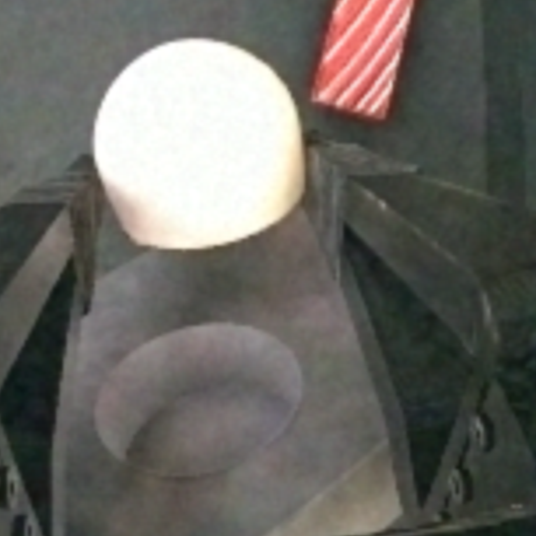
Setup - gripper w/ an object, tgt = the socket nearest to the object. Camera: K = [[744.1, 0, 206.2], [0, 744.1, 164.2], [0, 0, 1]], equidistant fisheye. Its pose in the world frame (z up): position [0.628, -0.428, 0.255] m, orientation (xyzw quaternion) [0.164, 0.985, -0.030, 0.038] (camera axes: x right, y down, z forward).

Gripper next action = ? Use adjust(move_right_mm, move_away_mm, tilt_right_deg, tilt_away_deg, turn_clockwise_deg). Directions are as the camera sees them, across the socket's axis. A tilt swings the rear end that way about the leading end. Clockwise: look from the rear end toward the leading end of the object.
adjust(-12.7, -20.5, 0, -1, 0)
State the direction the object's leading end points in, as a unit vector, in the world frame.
[0.12, 0.87, -0.48]
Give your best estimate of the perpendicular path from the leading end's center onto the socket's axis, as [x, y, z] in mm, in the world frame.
[11.1, 9.8, 19.0]
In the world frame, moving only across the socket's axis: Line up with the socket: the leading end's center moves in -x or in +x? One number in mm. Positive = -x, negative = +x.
-11.1
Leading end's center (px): [212, 200]
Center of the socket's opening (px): [196, 392]
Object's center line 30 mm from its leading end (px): [177, 55]
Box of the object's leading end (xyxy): [121, 156, 305, 254]
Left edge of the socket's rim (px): [94, 418]
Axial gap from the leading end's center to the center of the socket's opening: 28.5 mm
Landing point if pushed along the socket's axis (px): [239, 313]
